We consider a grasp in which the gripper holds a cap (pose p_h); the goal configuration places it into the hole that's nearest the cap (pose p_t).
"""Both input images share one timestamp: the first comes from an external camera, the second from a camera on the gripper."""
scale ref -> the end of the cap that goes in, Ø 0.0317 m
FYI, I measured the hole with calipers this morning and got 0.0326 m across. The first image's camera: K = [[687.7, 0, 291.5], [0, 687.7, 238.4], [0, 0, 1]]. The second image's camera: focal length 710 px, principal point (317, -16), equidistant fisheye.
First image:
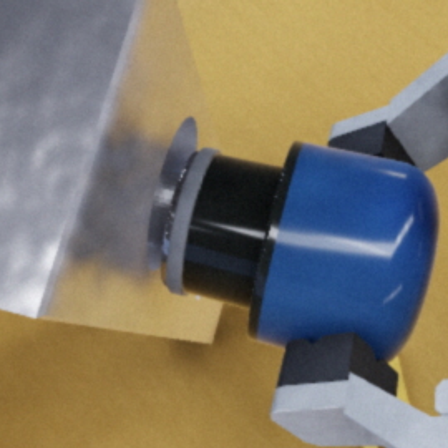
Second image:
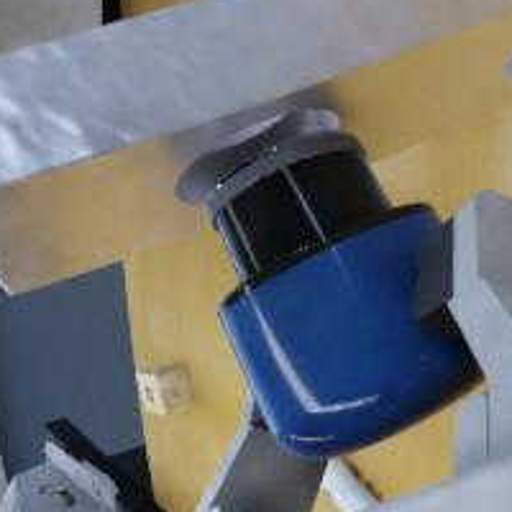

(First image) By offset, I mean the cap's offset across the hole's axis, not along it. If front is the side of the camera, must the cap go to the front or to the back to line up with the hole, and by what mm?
To the front, 3.3 mm.
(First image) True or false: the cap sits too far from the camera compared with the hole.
True
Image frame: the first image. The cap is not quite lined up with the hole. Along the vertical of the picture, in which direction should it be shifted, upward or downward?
Upward
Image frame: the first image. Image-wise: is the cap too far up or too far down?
Too far down
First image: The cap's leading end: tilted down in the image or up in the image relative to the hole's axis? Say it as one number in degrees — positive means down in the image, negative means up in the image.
1
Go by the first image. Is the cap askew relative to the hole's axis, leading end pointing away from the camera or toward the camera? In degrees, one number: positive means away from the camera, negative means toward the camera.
1
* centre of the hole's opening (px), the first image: (174, 194)
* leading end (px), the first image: (182, 218)
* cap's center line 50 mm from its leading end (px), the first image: (413, 273)
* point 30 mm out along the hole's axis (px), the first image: (314, 230)
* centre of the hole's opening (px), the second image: (258, 160)
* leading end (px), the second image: (280, 172)
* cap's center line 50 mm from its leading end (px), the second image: (408, 413)
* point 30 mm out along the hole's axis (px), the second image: (334, 307)
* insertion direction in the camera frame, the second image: [-0.45, -0.74, 0.50]
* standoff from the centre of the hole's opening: 2.2 mm
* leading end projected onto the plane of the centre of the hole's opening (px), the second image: (275, 162)
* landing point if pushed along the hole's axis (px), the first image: (171, 215)
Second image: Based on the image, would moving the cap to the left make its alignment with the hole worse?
No
